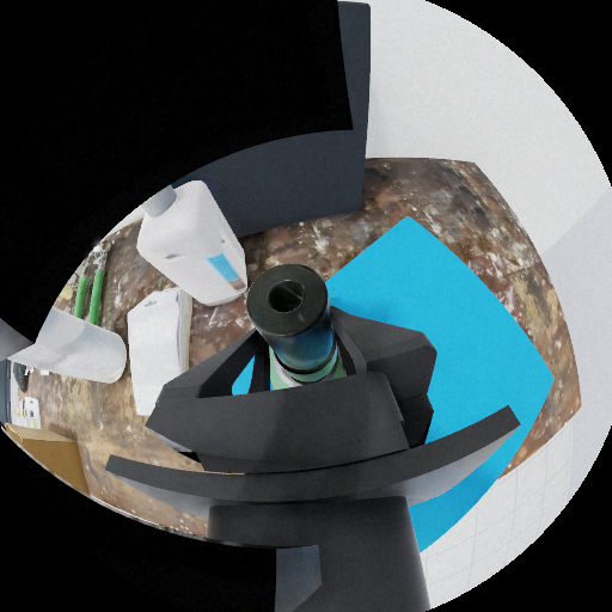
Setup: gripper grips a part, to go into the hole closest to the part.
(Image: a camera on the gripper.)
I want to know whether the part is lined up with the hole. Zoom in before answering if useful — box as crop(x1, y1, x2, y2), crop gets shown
crop(230, 280, 370, 420)
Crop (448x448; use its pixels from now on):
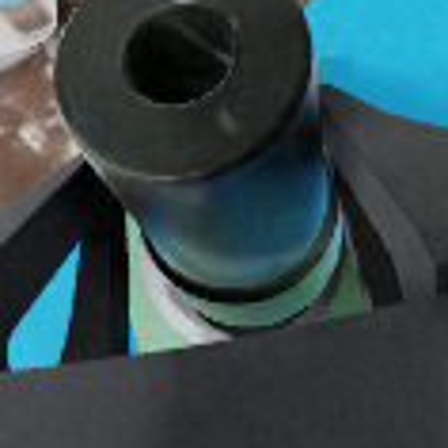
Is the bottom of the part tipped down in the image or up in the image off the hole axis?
down
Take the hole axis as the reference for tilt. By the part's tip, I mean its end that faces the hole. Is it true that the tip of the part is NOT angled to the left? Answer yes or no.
yes
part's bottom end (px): (250, 236)
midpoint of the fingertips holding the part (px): (213, 145)
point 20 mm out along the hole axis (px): (232, 235)
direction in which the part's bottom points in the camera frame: [0.13, 0.51, 0.85]
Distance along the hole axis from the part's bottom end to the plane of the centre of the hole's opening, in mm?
Unclear from nearly end-on: roughly 12 to 31 mm. A look from the side would help.
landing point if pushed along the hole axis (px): (254, 244)
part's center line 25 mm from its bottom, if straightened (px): (240, 218)
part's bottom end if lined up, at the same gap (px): (235, 239)
